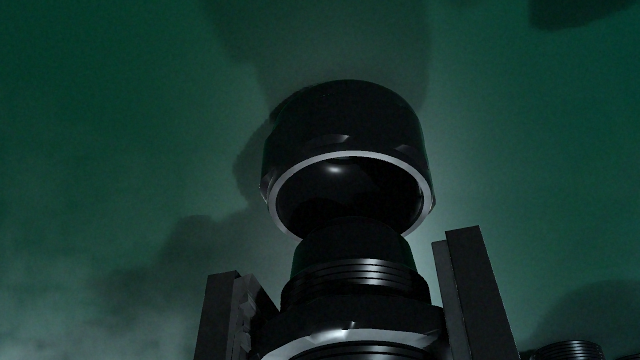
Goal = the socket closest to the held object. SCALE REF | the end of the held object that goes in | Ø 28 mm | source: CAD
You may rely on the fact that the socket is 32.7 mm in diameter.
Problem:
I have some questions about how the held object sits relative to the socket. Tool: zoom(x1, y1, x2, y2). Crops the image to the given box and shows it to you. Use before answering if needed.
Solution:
zoom(200, 40, 520, 360)
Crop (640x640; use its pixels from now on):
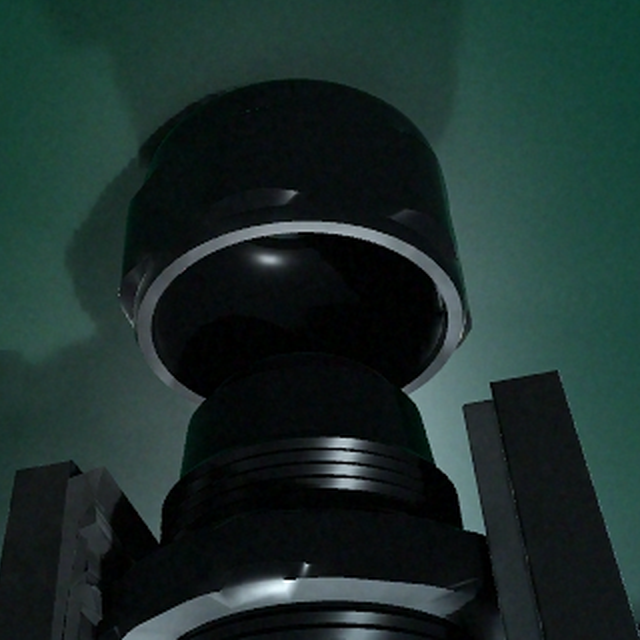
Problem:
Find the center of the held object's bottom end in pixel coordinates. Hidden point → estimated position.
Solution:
(302, 402)
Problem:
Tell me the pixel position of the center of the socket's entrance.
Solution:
(298, 334)
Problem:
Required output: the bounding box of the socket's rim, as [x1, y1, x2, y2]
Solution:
[154, 234, 443, 414]
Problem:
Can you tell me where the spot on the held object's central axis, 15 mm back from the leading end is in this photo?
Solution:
(309, 516)
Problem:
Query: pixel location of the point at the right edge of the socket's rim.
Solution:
(444, 327)
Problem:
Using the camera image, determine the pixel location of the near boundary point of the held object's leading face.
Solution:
(299, 345)
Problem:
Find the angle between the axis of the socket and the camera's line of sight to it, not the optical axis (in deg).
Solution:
52 degrees
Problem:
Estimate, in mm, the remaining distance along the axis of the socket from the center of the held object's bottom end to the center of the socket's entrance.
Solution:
3.7 mm
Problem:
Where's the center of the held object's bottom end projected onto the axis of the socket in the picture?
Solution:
(300, 360)
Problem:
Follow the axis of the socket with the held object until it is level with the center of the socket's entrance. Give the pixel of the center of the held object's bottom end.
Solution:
(301, 377)
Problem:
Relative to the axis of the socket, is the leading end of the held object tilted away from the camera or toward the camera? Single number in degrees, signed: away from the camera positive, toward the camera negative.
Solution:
0
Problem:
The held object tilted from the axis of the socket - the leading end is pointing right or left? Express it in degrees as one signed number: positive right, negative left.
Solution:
-1
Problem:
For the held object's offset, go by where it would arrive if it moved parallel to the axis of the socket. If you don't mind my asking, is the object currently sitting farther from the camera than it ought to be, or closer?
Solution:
farther
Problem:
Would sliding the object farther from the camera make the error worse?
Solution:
Yes
